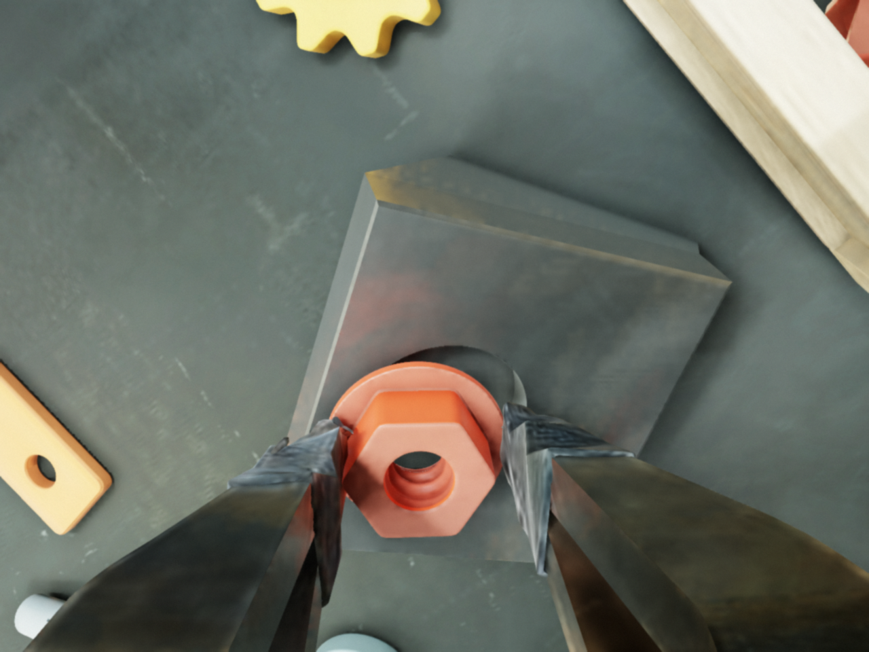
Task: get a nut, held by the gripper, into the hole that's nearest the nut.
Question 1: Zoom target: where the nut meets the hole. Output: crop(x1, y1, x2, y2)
crop(190, 210, 610, 630)
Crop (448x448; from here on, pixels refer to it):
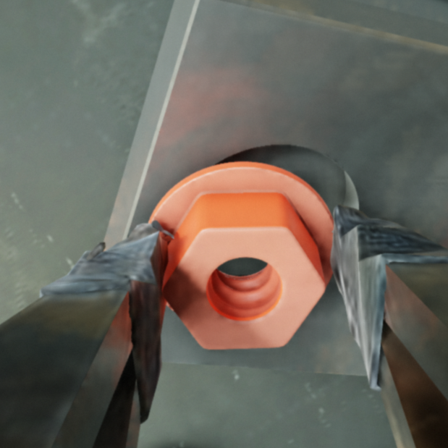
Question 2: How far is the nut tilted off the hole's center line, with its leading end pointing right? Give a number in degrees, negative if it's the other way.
7
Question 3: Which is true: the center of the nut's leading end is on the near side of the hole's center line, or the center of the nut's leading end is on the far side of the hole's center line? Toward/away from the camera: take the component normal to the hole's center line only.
Near side
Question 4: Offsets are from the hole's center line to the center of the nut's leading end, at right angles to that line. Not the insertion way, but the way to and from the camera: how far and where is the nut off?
6.7 mm too close to the camera
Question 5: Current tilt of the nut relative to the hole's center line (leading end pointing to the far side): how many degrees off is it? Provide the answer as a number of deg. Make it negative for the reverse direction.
9
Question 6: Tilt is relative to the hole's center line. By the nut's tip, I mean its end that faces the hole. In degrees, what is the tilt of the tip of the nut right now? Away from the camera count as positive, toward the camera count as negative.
+9°
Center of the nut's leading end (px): (240, 245)
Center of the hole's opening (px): (266, 227)
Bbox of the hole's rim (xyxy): [170, 145, 358, 301]
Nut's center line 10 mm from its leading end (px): (243, 277)
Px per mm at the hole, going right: 5.2
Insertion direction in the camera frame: [-0.22, -0.50, 0.84]
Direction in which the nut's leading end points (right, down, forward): [-0.06, -0.41, 0.91]
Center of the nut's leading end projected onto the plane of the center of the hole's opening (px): (229, 211)
